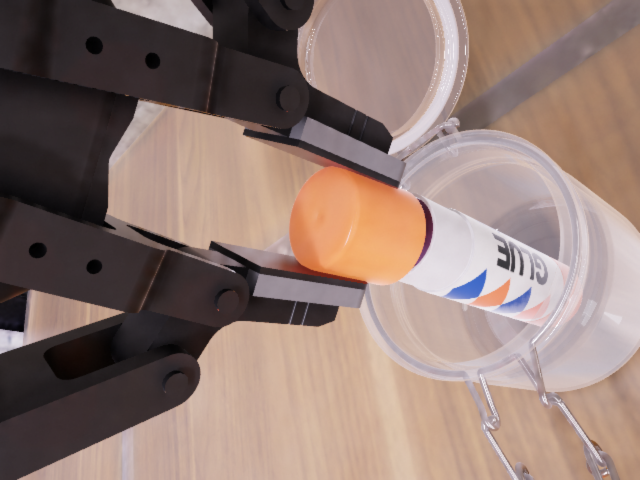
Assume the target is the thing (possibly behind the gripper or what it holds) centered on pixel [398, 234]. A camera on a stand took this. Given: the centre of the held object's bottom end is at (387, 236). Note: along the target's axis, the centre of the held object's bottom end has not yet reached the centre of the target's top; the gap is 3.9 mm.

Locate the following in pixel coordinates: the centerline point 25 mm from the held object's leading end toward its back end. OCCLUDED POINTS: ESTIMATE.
(318, 216)
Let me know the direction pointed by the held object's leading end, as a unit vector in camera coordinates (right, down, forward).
[0.76, 0.19, 0.62]
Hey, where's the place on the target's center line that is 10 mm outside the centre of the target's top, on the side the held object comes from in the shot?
(375, 225)
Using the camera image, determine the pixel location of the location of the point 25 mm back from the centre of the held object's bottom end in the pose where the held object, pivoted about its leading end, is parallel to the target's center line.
(323, 211)
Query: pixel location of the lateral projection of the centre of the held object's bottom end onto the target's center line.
(389, 231)
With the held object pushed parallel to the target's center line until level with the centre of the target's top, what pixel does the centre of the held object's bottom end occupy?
(396, 239)
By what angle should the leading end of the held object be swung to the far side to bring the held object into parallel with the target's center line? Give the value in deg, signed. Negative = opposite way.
3
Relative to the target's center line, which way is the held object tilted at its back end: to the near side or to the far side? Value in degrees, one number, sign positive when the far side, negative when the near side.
3
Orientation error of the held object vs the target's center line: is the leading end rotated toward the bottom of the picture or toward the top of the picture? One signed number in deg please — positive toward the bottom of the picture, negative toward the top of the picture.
-4
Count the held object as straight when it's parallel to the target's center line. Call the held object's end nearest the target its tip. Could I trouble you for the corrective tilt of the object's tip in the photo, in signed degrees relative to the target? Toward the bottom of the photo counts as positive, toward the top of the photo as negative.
+4°
